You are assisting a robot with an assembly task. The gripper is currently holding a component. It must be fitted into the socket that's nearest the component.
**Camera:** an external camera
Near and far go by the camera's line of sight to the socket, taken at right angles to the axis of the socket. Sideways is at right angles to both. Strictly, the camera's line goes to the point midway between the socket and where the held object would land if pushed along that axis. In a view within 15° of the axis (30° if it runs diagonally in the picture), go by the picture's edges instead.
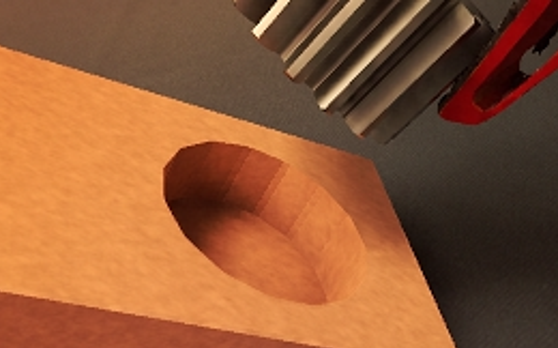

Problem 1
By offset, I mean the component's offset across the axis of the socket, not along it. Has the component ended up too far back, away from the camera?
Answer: Yes
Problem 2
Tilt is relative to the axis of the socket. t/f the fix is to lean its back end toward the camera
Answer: true
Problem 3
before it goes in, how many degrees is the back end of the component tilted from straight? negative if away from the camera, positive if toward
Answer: -9°
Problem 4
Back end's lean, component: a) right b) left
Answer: a
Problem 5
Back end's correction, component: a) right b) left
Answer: b
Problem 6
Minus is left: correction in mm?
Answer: 8.1 mm
